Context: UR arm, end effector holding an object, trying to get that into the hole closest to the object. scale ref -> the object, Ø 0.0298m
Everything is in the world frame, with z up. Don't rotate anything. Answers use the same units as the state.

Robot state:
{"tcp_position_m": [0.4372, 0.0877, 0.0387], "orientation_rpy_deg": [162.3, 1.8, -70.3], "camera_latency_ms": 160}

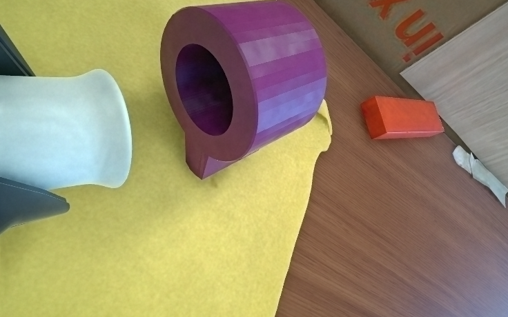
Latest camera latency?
160 ms
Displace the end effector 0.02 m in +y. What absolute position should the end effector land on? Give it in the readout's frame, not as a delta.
[0.4372, 0.1077, 0.0387]
